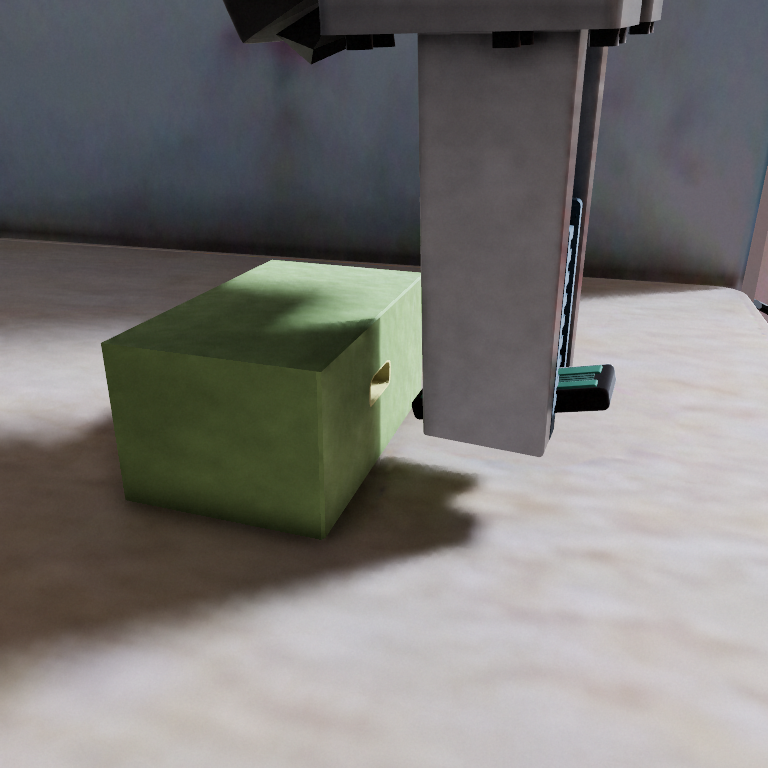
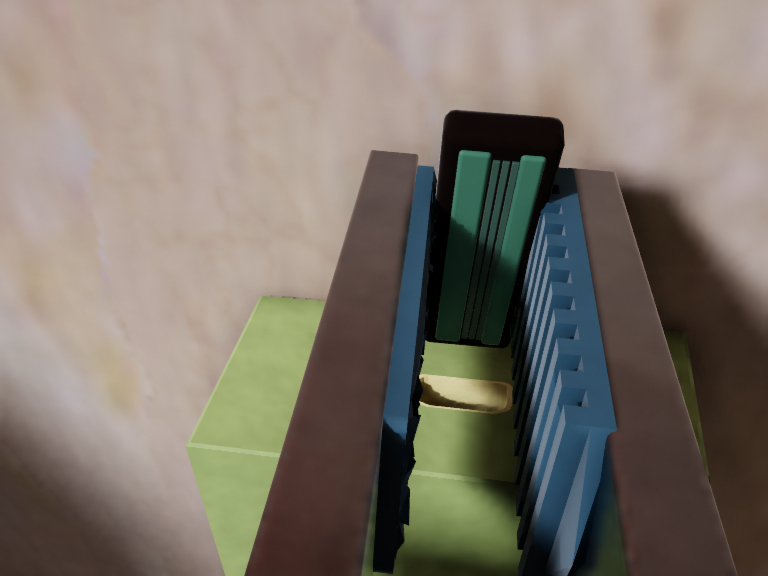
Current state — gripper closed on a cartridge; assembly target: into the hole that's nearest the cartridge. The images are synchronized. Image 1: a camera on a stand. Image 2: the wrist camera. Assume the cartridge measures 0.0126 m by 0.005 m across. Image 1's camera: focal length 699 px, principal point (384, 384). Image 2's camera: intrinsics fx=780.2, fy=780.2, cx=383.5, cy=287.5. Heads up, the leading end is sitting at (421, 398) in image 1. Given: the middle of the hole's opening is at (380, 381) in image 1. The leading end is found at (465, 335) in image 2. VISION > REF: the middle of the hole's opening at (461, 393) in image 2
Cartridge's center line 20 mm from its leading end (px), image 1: (510, 392)
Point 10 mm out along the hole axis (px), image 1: (424, 387)
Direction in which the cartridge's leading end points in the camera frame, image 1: [-0.89, 0.07, 0.46]
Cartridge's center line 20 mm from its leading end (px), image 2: (481, 246)
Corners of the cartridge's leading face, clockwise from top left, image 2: (423, 317), (509, 325), (509, 352), (420, 344)
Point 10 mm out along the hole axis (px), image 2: (462, 344)
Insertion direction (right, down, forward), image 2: [0.05, 0.79, 0.62]
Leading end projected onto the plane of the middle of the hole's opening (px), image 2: (464, 381)
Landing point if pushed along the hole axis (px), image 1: (380, 392)
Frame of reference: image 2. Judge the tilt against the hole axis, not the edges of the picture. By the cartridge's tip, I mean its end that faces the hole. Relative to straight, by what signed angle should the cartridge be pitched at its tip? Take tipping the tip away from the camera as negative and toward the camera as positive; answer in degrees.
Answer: +15.2°
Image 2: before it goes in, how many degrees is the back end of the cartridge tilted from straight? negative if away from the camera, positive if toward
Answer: +15.2°
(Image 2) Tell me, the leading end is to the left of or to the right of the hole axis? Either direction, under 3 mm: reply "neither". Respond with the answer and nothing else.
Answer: neither
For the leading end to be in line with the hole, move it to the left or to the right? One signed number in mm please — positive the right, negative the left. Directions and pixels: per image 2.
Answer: -0.4
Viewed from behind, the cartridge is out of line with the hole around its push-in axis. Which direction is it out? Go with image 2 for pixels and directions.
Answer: Counterclockwise
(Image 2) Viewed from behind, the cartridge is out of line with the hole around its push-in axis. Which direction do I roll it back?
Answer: Clockwise
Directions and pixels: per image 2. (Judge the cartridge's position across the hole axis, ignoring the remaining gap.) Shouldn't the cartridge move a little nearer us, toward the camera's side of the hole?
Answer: Yes
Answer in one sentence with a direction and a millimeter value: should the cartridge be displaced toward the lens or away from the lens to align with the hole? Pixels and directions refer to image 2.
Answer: It should be displaced 2.6 mm toward the lens.
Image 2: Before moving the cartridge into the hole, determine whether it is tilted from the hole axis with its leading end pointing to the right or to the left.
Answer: Left
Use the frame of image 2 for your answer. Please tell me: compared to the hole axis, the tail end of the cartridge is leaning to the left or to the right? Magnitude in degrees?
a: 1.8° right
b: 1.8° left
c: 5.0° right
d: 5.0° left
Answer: c
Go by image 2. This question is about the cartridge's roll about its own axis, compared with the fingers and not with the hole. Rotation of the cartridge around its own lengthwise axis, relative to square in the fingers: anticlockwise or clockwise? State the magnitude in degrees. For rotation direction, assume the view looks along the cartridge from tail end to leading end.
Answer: Anticlockwise, 0.7°
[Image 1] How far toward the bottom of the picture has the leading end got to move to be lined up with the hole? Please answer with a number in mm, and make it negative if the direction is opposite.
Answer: -2.5
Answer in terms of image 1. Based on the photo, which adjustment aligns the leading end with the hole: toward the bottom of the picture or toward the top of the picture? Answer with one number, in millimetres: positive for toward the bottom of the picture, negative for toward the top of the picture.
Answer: -2.5
